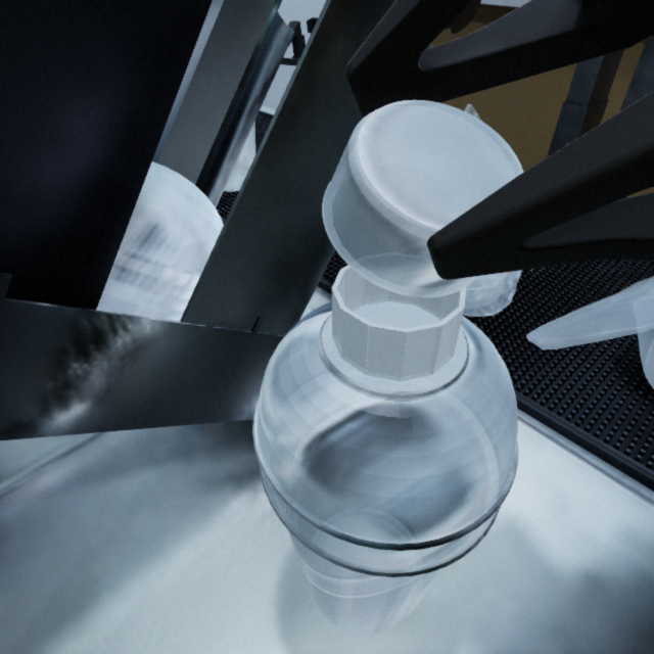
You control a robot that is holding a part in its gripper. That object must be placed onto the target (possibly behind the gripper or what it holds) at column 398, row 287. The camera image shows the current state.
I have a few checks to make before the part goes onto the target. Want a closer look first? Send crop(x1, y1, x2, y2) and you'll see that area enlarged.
crop(230, 80, 520, 370)
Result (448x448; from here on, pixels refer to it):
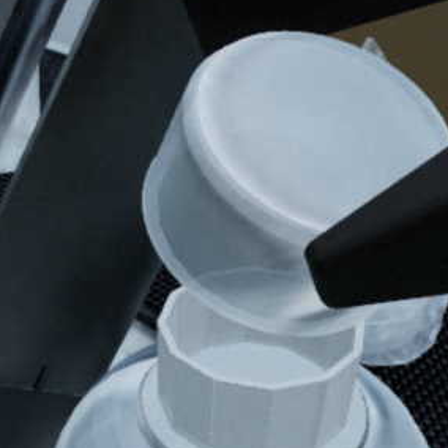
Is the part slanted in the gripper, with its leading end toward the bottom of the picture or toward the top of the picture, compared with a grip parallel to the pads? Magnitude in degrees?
1 degree down
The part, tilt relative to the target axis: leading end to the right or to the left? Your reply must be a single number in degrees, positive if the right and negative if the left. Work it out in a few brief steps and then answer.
Leading end at (274, 219)
20 mm back along its center line: (325, 122)
If it were straight, that would be at (288, 89)
The difference has a component of 40.2 px to the right
At about 7.45 px/mm, that's 40.2 / 7.45 = 5.4 mm
Its top leans asin(5.4 / 20) = 16° that way, so its leading end points to the left
Answer: -16
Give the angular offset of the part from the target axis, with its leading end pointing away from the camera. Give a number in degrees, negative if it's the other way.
20
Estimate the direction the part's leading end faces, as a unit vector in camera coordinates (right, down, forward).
[-0.19, 0.45, 0.87]
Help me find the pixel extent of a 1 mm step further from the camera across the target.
3.3
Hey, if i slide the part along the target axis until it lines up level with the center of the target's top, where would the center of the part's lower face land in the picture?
(262, 322)
